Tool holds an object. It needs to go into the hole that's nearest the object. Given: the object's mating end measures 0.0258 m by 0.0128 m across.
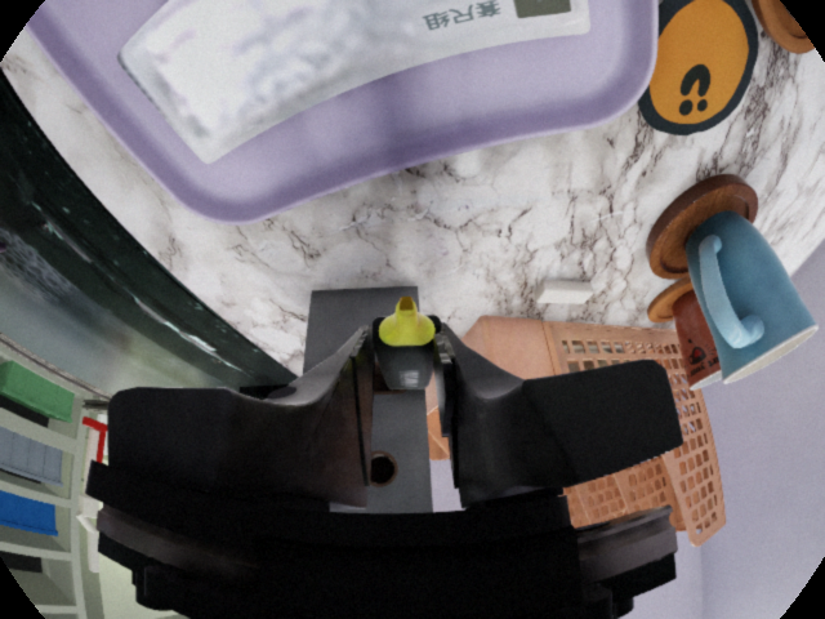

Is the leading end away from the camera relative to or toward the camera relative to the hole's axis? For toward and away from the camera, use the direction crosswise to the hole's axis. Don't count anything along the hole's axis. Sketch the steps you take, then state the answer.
Leading end at (407, 380), hole at (377, 378)
Gap along the axis ≈ 0.3 mm
Pushed straight in, it lands at (407, 380)
Its miss has a component of 6.8 px toward the camera
Scale that way ≈ 1.56 px/mm
Offset = 6.8 / 1.56 = 4.4 mm
Answer: toward
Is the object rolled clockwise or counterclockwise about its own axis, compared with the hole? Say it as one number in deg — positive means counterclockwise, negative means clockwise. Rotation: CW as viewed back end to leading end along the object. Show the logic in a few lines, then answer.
Across its leading end, its midline runs from (387, 380) to (428, 379)
Matched to the hole, that would run from (387, 380) to (428, 379)
So it's rolled about 0°
Answer: 0
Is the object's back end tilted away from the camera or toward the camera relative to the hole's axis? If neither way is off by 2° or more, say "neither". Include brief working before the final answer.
If it were straight, the object would be seen about 19° from end-on
It's seen about 15° from end-on
Its back end leans 19 - 15 = 4° toward the camera, so its leading end points away from the camera
Answer: toward
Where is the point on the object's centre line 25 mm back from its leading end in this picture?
(407, 367)
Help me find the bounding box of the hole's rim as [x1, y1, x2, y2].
[352, 364, 402, 392]
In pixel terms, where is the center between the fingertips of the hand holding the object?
(406, 320)
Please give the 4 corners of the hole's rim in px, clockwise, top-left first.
(352, 365), (401, 364), (402, 390), (352, 392)
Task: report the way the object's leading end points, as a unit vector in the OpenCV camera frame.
[-0.01, 0.46, 0.89]
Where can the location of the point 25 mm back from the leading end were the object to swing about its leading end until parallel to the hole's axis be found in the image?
(407, 365)
